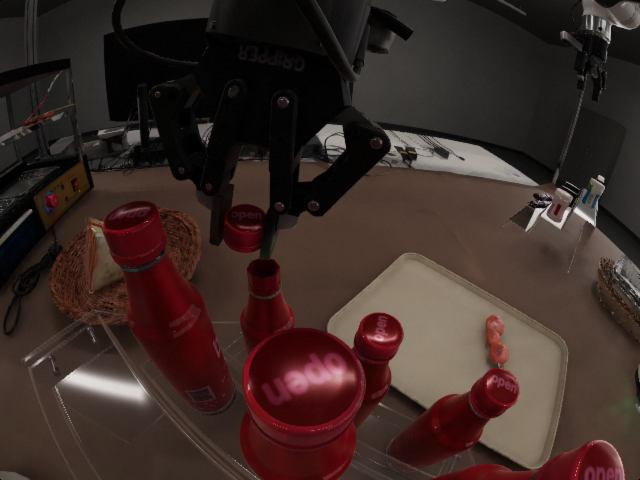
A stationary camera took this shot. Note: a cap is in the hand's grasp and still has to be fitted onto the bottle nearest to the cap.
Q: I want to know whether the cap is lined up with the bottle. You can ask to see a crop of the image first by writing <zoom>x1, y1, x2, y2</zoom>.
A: <zoom>210, 200, 310, 300</zoom>
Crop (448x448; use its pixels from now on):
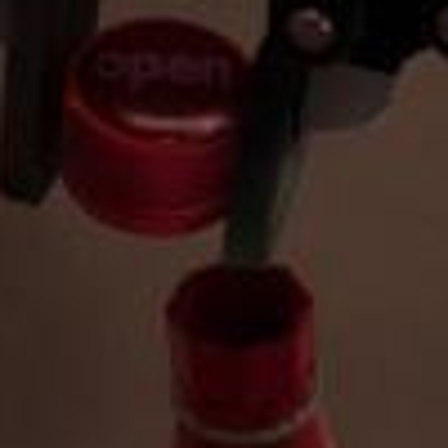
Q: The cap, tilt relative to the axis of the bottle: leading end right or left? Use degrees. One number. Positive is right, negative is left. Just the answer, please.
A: -7
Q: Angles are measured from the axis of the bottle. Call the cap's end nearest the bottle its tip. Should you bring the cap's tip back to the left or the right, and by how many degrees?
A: The right, 7°
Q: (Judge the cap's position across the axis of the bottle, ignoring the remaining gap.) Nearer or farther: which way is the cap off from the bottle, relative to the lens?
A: Farther
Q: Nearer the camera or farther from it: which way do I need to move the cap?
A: Nearer the camera.
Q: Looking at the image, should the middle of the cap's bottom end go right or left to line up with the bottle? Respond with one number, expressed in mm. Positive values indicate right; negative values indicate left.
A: +11.2
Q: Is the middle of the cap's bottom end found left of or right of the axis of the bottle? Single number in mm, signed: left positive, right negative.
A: +11.2
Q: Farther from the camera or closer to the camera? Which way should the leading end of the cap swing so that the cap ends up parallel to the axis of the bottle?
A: Closer
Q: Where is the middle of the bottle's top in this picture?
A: (239, 304)
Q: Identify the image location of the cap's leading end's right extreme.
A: (252, 163)
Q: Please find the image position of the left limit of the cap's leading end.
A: (59, 160)
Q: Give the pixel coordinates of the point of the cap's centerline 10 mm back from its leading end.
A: (160, 114)
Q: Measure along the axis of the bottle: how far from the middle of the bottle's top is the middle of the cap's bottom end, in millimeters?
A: 26.5 mm
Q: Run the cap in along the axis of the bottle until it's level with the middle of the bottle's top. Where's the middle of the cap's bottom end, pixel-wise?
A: (169, 295)
